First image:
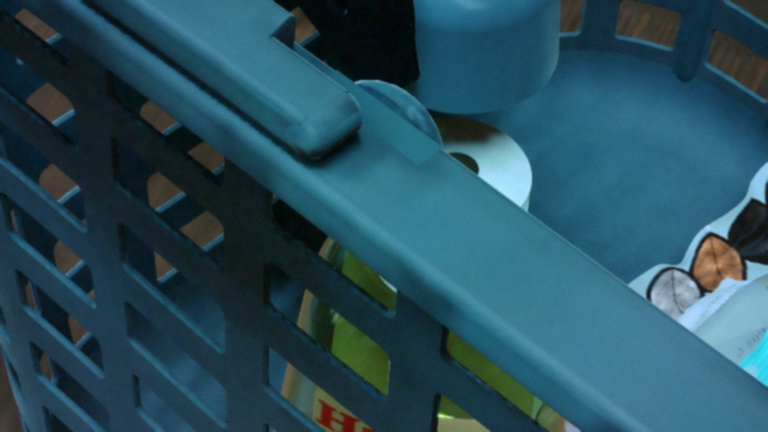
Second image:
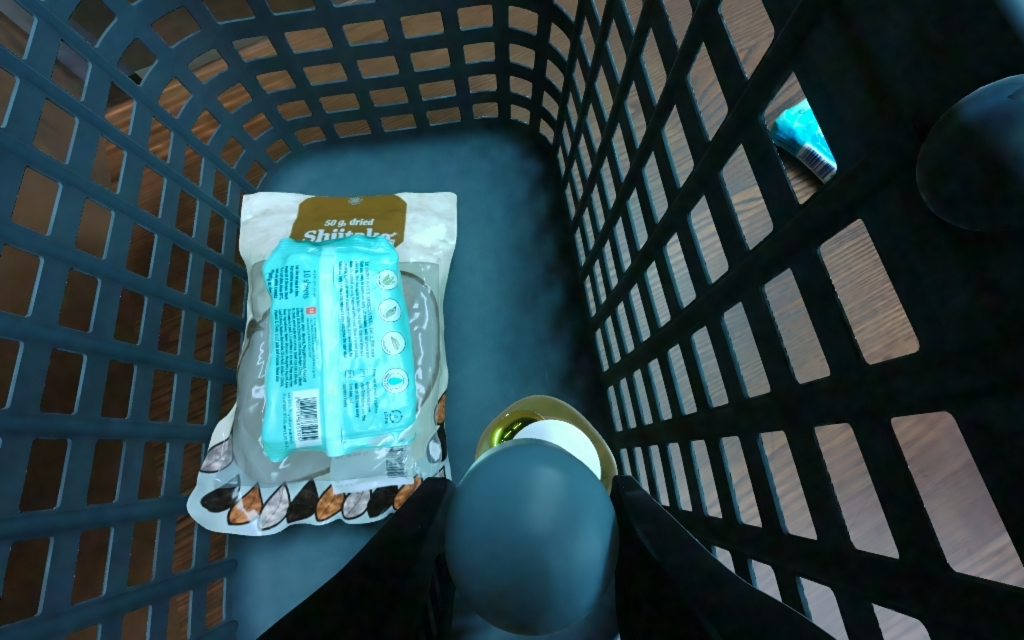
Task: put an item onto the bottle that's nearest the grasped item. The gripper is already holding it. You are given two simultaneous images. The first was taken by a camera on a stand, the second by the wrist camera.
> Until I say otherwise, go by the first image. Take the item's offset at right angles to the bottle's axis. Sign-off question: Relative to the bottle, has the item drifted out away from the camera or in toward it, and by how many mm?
Out away from the camera, 11 mm
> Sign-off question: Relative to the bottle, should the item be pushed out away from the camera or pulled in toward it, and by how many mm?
In toward the camera, 11 mm
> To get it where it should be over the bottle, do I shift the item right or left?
right
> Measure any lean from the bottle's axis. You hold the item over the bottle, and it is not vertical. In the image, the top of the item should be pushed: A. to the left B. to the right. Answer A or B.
B
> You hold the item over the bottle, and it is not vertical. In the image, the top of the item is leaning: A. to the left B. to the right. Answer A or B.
A
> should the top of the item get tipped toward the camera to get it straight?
yes
